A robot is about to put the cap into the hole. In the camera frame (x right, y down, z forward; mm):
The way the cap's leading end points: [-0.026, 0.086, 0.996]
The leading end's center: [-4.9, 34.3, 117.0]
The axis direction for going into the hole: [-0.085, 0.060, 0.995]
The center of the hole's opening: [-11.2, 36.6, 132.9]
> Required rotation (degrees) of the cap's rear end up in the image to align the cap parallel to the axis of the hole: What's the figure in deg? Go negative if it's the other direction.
-1

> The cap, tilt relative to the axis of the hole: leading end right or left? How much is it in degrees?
right, 3 deg

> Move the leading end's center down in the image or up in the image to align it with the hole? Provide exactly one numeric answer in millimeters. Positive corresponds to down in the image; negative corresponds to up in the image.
1.3

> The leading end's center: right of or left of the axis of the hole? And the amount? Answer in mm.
right, 4.9 mm
